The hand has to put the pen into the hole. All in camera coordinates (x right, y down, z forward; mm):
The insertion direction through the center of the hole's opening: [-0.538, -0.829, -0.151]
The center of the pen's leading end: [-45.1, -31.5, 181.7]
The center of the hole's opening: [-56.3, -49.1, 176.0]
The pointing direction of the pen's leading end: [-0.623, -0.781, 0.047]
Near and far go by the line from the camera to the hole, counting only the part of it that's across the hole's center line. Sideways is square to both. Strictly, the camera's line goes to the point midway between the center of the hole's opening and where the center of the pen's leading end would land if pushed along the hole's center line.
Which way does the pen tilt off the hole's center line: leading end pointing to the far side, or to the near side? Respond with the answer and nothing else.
Far side
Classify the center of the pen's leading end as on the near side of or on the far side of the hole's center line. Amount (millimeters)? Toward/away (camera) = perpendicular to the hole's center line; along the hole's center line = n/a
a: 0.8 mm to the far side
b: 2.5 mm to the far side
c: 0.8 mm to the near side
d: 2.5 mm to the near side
b
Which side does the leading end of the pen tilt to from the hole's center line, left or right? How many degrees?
Left, 4 degrees
